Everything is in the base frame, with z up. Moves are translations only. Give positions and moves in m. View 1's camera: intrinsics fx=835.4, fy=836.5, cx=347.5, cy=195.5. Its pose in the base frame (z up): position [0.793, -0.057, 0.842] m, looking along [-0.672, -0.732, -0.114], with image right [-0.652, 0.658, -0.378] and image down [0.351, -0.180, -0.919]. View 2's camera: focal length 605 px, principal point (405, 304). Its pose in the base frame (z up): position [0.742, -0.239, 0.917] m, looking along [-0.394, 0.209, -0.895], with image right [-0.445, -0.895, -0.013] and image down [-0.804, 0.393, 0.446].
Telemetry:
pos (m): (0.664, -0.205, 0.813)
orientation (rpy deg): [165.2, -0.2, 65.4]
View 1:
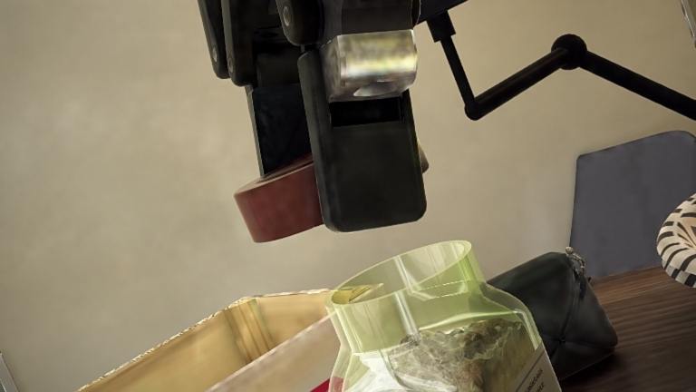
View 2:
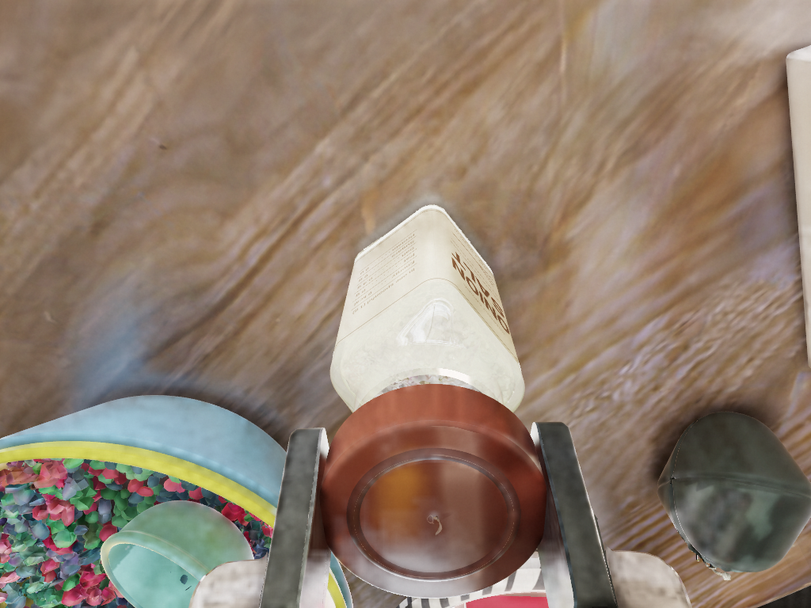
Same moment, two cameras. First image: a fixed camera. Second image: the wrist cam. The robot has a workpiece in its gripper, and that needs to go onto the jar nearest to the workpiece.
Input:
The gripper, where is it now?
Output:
(0.664, -0.205, 0.813)
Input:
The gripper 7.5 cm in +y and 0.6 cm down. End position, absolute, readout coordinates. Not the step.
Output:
(0.664, -0.130, 0.807)
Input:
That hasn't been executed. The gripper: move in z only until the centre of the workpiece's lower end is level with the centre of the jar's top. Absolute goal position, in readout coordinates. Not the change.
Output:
(0.664, -0.205, 0.792)
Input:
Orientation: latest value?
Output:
[165.2, -0.2, 65.4]
